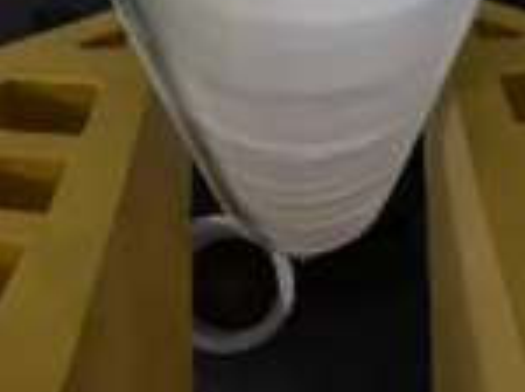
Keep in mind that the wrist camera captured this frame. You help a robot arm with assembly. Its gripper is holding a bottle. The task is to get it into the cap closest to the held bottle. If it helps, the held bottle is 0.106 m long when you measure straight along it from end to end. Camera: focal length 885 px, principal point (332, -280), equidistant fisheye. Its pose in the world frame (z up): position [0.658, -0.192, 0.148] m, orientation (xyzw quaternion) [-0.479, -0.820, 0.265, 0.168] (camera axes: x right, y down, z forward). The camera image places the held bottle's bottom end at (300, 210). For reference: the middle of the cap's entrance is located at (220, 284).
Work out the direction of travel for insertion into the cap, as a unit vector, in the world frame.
[0.00, 0.00, -1.00]
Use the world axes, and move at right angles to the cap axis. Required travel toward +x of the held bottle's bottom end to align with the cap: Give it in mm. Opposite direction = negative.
17.3
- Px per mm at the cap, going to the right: 6.2
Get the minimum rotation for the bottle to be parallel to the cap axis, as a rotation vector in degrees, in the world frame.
[-4, 8, 0]
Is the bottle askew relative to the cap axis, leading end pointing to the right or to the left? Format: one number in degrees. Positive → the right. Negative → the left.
-1
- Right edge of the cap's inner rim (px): (279, 286)
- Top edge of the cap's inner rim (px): (222, 229)
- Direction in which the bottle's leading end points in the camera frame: [-0.03, 0.72, 0.70]
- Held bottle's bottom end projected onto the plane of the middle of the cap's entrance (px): (301, 212)
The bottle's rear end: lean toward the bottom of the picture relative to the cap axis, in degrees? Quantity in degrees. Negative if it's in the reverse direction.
-9
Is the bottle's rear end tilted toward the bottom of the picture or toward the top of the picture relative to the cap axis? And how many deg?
9 deg up
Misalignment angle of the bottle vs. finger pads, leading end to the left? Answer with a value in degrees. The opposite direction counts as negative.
1
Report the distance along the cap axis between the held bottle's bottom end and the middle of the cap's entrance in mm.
Unclear when looking along the axis: about 0 to 10 mm. A side view would settle it.
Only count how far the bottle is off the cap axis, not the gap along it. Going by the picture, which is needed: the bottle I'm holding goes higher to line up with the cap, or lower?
lower
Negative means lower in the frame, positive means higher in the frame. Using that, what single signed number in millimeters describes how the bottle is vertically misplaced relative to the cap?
+12.7 mm
